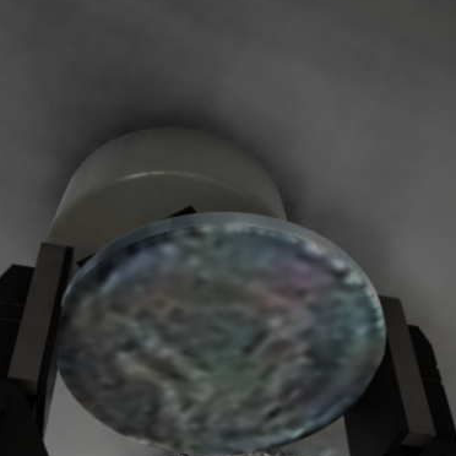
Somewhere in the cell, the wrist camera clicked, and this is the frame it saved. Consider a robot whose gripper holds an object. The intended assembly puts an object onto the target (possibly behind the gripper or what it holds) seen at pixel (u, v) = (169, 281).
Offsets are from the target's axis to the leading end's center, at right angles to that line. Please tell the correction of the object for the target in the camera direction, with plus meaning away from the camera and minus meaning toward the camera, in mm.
+8.0 mm

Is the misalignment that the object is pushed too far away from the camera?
No

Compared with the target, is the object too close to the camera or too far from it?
Too close

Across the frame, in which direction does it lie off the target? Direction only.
right

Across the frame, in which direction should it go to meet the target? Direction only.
left
